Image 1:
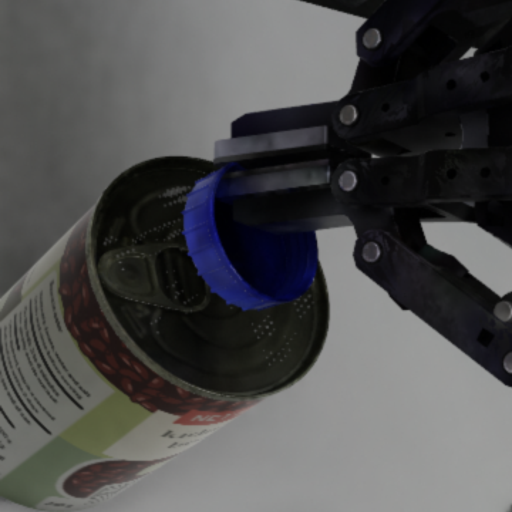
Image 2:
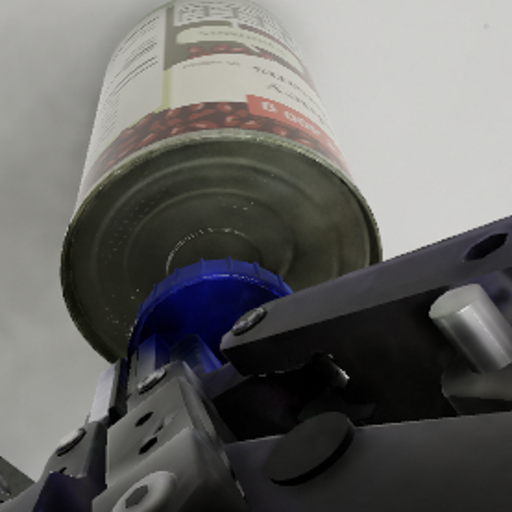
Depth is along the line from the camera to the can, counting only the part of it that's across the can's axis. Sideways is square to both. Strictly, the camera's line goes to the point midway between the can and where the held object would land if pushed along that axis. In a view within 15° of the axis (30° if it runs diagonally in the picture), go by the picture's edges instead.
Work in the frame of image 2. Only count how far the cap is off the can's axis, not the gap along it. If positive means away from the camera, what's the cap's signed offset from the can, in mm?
+4 mm
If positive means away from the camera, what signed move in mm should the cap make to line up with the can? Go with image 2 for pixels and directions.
-4 mm
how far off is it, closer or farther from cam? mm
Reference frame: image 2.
farther, 4 mm
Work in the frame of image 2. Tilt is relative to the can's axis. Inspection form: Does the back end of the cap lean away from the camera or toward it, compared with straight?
The back end leans 14° toward the camera.
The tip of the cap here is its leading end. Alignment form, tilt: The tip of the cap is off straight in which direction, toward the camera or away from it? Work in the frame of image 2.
The tip is off straight by 14° away from the camera.
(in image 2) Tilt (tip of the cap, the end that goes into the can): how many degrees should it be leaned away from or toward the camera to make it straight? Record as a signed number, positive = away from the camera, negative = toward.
-14°
